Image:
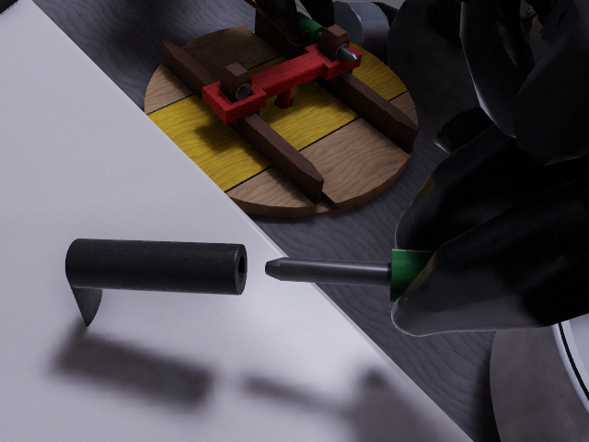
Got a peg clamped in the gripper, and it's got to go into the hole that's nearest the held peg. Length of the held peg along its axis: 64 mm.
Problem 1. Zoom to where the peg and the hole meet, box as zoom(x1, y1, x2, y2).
zoom(220, 180, 380, 340)
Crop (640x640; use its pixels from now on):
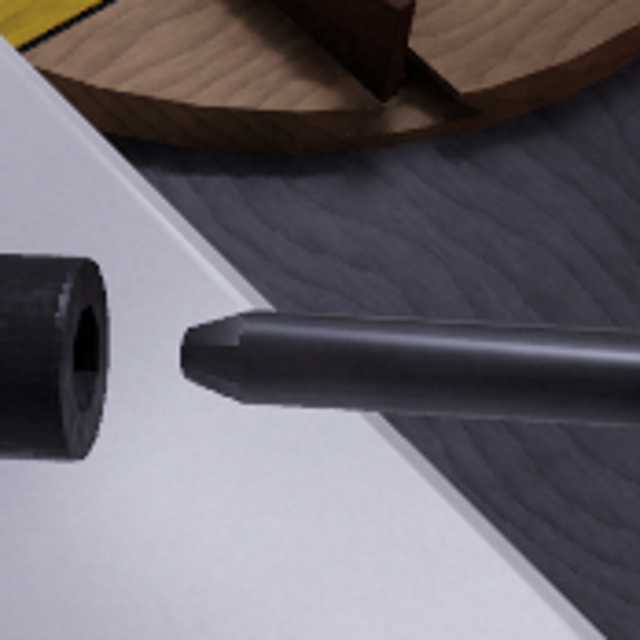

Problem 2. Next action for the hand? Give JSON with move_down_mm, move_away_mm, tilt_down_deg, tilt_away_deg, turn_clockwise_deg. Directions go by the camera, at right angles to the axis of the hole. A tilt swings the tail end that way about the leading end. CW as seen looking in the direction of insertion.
{"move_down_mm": 0.8, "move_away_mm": -5.7, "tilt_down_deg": -1, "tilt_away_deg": 0, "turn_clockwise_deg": 0}

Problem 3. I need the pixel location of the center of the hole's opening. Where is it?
(86, 359)

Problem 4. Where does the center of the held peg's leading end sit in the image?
(184, 353)

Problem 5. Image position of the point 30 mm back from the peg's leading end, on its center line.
(569, 374)

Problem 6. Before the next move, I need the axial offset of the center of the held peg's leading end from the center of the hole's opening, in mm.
6.5 mm

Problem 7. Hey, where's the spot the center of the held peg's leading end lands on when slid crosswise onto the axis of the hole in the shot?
(169, 362)

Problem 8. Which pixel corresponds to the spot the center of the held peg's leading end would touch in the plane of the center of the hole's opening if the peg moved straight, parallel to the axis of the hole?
(104, 349)
